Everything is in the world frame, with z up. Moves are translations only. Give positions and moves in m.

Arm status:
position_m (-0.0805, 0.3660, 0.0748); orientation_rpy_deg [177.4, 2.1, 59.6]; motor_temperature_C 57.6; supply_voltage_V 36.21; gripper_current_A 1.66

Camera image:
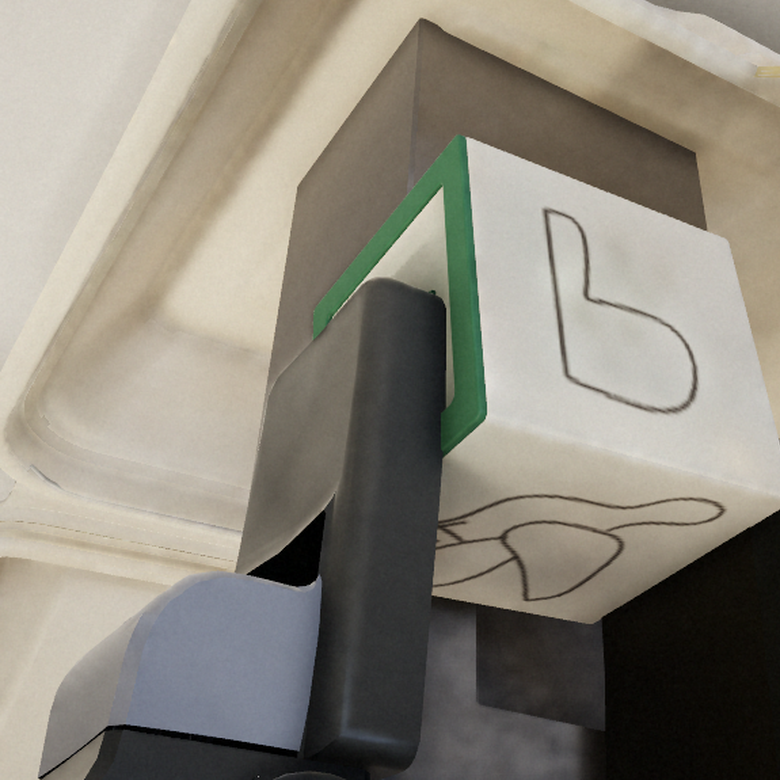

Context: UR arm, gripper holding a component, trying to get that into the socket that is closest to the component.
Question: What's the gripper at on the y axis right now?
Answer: 0.3660 m
